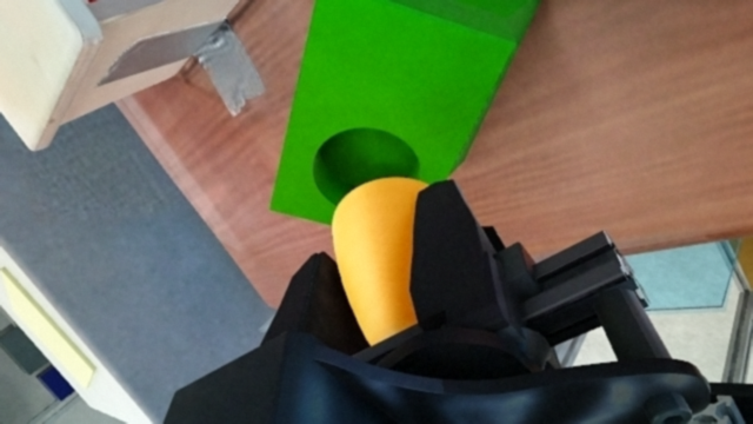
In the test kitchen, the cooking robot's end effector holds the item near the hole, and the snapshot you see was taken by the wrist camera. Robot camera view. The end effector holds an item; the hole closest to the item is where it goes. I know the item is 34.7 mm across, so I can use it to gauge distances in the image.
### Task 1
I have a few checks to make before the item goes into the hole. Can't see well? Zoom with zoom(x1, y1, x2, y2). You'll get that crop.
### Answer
zoom(240, 0, 610, 370)
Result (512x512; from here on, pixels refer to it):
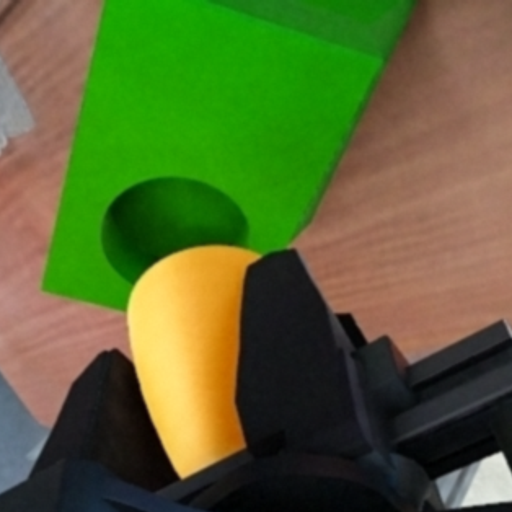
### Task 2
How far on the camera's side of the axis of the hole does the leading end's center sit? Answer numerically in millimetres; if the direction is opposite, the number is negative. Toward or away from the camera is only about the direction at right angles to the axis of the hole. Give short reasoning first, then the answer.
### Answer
Leading end at (211, 308), hole at (175, 241)
Gap along the axis ≈ 27.6 mm
Pushed straight in, it lands at (213, 229)
Its miss has a component of 14.0 px toward the camera
Scale that way ≈ 3.35 px/mm
Offset = 14.0 / 3.35 = 4.2 mm
So: +4.2
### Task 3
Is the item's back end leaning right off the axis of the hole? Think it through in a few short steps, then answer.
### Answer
Leading end at (211, 308)
30 mm back along its center line: (225, 424)
If it were straight, that would be at (208, 423)
The difference has a component of 17.0 px right
At about 5.67 px/mm, that's 17.0 / 5.67 = 3.0 mm
Its back end leans asin(3.0 / 30) = 6° that way, so its leading end points left
So: yes
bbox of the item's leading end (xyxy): [128, 243, 294, 364]
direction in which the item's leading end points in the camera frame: [-0.06, -0.67, 0.74]
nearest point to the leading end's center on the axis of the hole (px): (168, 320)
